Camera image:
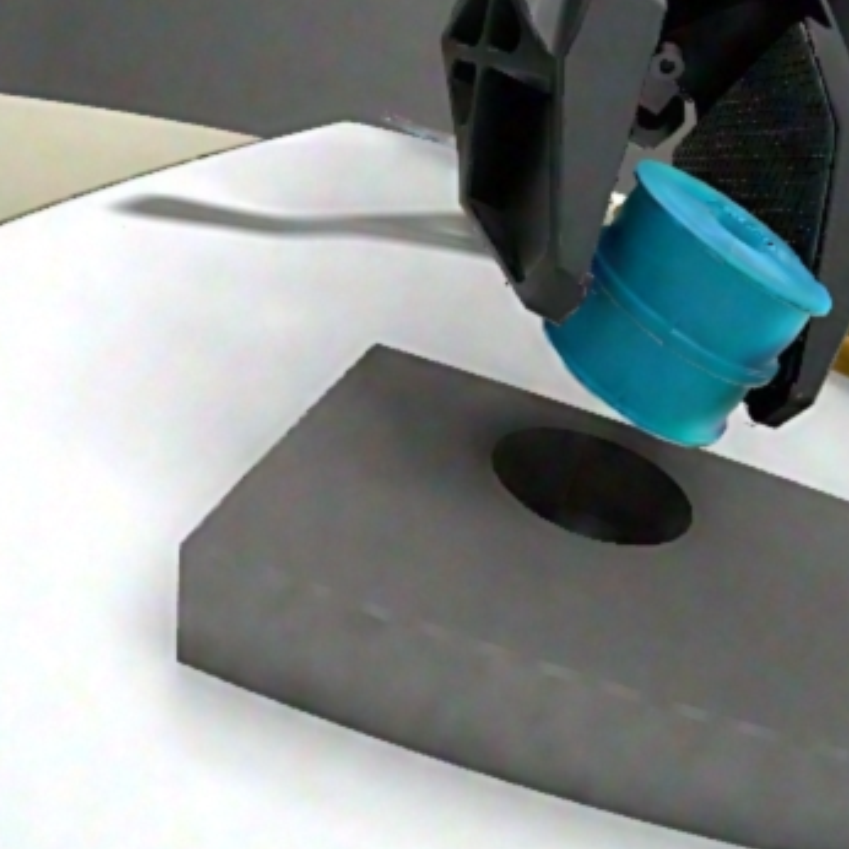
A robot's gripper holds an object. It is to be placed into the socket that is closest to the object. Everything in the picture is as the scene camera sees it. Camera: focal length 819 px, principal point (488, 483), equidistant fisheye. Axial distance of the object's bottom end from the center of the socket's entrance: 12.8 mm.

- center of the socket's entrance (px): (593, 481)
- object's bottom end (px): (635, 367)
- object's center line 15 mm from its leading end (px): (729, 242)
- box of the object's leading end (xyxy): [540, 296, 722, 447]
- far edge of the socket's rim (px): (609, 440)
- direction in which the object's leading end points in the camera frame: [-0.47, 0.66, 0.59]
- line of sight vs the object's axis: 66 deg
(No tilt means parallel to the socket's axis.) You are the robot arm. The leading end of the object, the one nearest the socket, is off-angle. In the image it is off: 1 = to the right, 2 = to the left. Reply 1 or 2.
2
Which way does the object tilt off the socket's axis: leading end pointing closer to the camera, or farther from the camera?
farther
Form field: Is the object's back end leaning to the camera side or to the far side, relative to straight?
The back end leans 6° to the camera side.
